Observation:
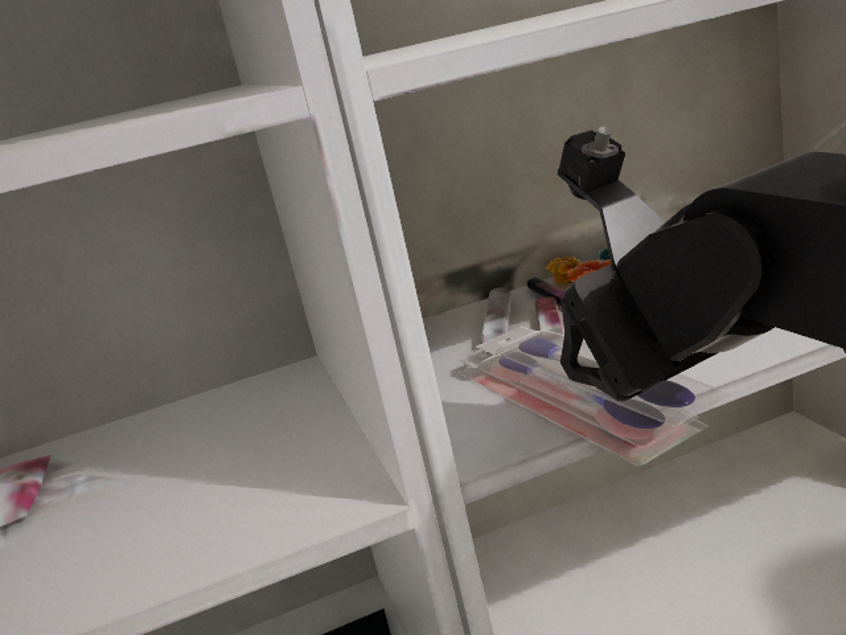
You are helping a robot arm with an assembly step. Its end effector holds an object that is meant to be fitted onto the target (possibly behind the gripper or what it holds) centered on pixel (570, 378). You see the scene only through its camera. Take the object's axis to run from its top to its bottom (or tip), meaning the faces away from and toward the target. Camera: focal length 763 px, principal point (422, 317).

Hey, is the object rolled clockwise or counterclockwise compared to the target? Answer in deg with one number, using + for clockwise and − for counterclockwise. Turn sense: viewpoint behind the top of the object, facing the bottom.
0
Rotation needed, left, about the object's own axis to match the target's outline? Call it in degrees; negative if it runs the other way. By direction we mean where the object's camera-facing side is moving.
0
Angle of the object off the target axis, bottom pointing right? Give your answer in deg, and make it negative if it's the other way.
+1
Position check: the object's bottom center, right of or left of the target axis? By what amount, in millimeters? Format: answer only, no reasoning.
right, 8.5 mm
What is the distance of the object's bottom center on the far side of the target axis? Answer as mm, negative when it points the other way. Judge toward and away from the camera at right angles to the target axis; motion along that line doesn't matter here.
+5.4
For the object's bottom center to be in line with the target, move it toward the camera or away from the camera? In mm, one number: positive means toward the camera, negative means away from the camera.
+5.4
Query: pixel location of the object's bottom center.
(582, 369)
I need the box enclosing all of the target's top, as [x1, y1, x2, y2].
[497, 348, 657, 416]
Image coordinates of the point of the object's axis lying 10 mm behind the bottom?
(580, 355)
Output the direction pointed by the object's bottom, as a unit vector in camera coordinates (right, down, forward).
[0.22, 0.92, 0.34]
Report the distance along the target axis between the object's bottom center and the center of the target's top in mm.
2.9 mm
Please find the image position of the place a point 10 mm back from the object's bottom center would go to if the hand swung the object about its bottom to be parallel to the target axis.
(580, 355)
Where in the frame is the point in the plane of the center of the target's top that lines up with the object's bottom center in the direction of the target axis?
(582, 373)
